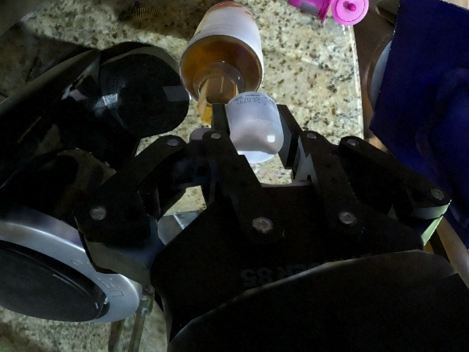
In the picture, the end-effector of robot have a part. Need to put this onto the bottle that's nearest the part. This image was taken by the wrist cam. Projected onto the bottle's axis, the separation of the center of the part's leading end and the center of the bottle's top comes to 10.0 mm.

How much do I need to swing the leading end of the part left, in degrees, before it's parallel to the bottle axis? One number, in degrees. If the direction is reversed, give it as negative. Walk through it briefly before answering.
Leading end at (251, 114)
20 mm back along its center line: (253, 138)
If it were straight, that would be at (251, 135)
The difference has a component of 2.1 px right
At about 1.96 px/mm, that's 2.1 / 1.96 = 1.1 mm
Its back end leans asin(1.1 / 20) = 3° that way, so its leading end points left
=> -3
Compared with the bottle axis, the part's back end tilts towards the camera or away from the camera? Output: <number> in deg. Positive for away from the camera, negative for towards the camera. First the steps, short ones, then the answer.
If it were straight, the part would be seen about 32° from end-on
It's seen about 38° from end-on
Its back end leans 38 - 32 = 6° away from the camera, so its leading end points towards the camera
=> 6
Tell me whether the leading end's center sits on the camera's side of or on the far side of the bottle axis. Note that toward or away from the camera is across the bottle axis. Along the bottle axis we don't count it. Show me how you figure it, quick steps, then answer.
Leading end at (251, 114), bottle at (217, 110)
Gap along the axis ≈ 10.0 mm
Pushed straight on, it lands at (250, 105)
Its miss has a component of 7.1 px towards the camera
Scale that way ≈ 1.45 px/mm
Offset = 7.1 / 1.45 = 4.9 mm
=> camera's side
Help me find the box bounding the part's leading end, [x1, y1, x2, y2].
[224, 91, 277, 134]
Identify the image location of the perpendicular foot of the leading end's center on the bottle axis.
(216, 119)
